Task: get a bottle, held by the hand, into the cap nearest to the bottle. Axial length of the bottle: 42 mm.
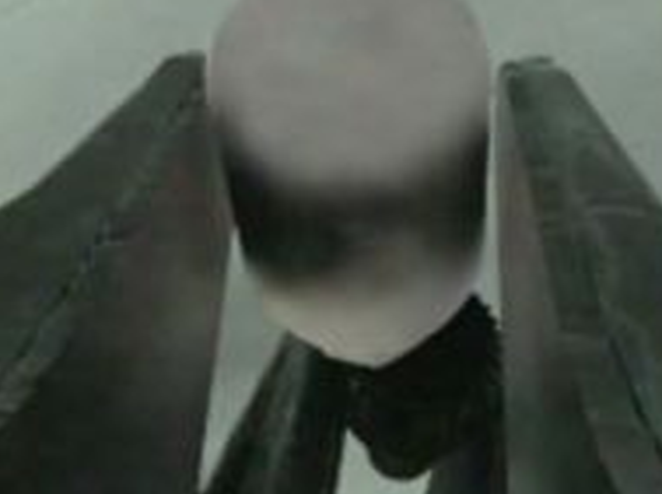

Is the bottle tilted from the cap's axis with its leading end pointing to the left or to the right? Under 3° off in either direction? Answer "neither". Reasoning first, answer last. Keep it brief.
Leading end at [369, 304]
30 mm back along its center line: [355, 136]
If it were straight, that would be at [397, 101]
The difference has a component of 35.5 px to the left
At about 13.38 px/mm, that's 35.5 / 13.38 = 2.7 mm
Its back end leans asin(2.7 / 30) = 5° that way, so its leading end points to the right
Final answer: right
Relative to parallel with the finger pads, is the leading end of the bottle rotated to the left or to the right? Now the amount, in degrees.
1° right
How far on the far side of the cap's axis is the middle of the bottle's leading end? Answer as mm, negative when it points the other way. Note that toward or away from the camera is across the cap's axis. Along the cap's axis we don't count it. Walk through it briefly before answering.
Leading end at [369, 304], cap at [422, 339]
Gap along the axis ≈ 9.4 mm
Pushed straight in, it lands at [361, 356]
Its miss has a component of 26.9 px nearer to the camera
Scale that way ≈ 9.38 px/mm
Offset = 26.9 / 9.38 = 2.9 mm
Final answer: -2.9
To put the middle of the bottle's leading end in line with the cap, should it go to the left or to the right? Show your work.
Leading end at [369, 304], cap at [422, 339]
Gap along the axis ≈ 9.4 mm
Pushed straight in, it lands at [361, 356]
Its miss has a component of 56.8 px to the left
Scale that way ≈ 10.71 px/mm
Offset = 56.8 / 10.71 = 5.3 mm
Final answer: right
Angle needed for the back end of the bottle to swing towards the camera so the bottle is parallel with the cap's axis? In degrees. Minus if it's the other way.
-7
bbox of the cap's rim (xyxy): [351, 278, 492, 402]
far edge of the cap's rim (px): [431, 278]
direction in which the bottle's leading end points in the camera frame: [-0.02, 0.50, 0.87]
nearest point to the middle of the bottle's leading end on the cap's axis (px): [432, 287]
